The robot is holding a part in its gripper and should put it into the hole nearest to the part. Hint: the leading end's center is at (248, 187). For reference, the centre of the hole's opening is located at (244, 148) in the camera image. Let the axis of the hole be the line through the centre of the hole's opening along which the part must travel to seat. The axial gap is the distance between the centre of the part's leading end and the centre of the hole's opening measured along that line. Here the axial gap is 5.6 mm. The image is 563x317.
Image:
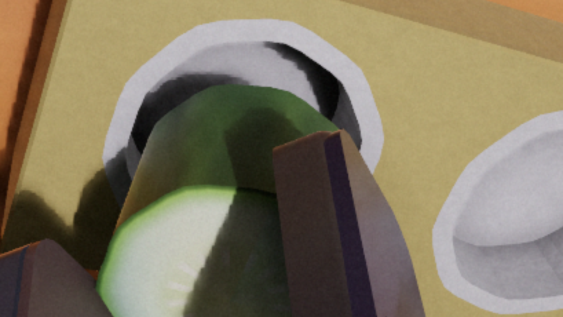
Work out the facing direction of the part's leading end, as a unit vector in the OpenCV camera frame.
[0.12, -0.49, 0.87]

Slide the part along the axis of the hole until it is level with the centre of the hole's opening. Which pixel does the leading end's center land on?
(242, 164)

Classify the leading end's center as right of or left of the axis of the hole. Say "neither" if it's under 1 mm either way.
neither

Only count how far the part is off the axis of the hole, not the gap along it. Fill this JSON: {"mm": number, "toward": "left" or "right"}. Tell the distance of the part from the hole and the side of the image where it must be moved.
{"mm": 0.7, "toward": "right"}

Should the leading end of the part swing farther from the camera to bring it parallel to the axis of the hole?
No

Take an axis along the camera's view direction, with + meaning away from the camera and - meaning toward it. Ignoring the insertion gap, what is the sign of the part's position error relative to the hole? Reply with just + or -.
+

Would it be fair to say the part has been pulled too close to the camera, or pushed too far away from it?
pushed

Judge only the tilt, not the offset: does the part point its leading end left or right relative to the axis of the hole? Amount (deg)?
Right, 13 deg

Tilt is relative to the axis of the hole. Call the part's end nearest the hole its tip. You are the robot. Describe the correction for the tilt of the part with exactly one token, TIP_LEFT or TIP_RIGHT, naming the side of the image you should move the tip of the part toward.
TIP_LEFT
